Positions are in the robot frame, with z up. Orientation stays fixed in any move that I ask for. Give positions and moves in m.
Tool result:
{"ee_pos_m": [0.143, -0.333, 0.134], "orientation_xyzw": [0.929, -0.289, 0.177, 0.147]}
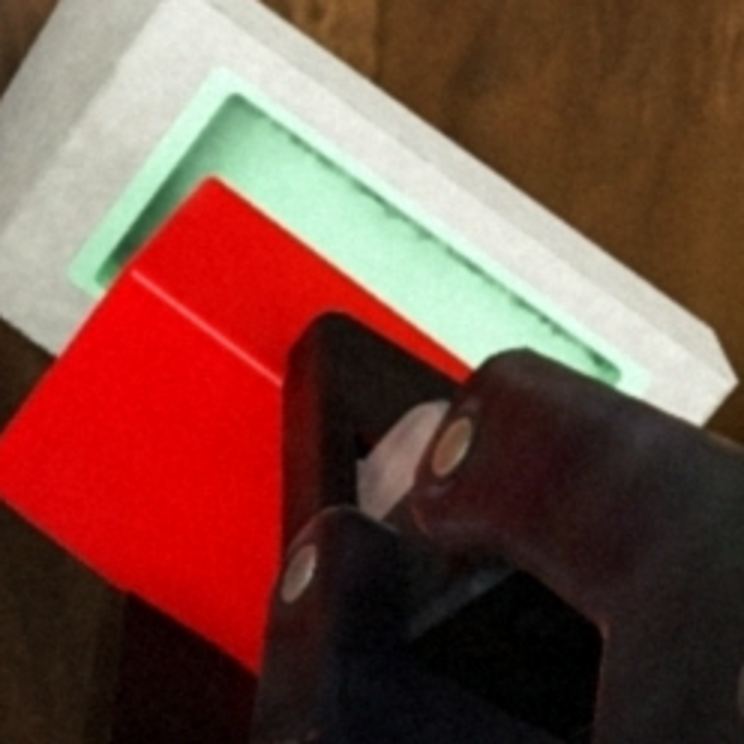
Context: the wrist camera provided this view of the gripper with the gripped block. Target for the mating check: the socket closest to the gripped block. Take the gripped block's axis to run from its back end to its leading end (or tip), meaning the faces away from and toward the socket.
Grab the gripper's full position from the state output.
[0.143, -0.333, 0.134]
